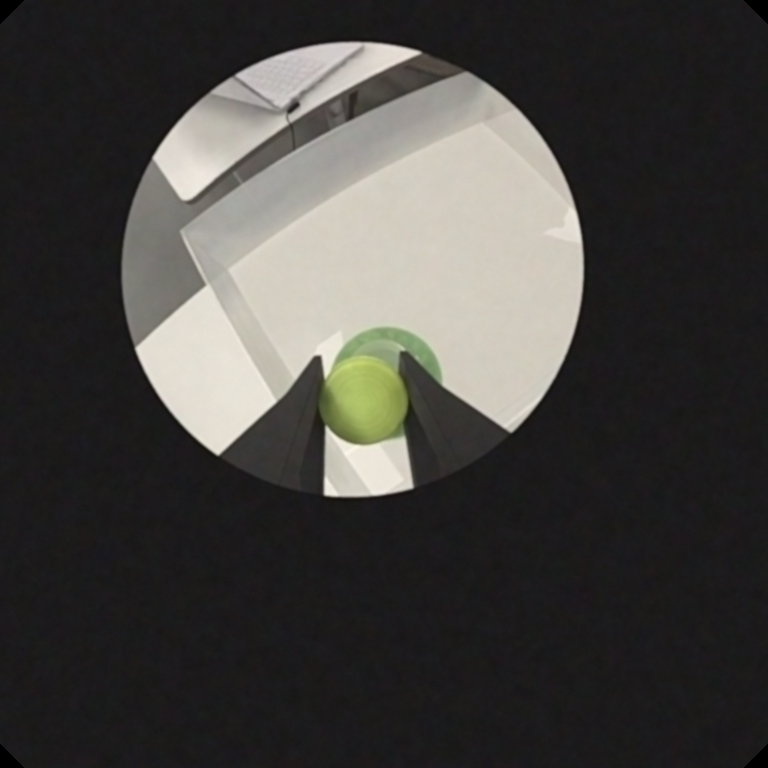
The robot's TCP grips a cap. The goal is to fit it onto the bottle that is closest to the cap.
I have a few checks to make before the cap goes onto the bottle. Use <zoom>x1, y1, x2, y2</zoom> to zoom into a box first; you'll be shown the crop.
<zoom>290, 320, 490, 520</zoom>
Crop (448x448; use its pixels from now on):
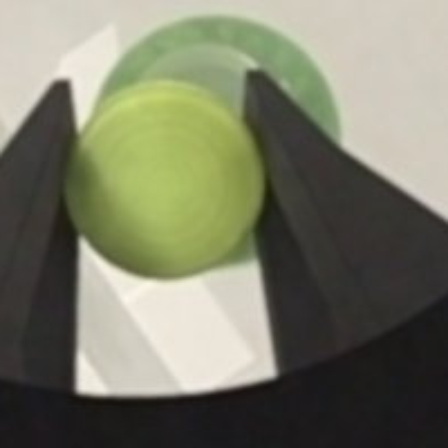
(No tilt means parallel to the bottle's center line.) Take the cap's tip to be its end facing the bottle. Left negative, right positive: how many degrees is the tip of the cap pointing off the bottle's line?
-7.5°
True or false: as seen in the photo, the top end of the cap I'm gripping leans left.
False
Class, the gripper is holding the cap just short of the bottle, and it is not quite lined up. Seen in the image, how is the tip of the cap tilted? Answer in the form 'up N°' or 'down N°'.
up 10.9°
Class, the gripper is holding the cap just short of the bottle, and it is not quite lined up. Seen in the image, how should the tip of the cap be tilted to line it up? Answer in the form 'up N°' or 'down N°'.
down 10.9°
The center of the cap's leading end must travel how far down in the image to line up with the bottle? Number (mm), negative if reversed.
-13.5
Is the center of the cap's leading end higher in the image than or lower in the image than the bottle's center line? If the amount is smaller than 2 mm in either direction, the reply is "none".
Lower
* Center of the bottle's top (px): [199, 110]
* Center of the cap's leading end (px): [164, 176]
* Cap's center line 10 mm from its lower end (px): [164, 184]
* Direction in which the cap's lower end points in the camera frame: [-0.06, -0.08, 0.99]
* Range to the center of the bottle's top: 15.0 cm
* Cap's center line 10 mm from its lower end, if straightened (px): [155, 171]
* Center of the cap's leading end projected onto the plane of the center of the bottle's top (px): [177, 183]
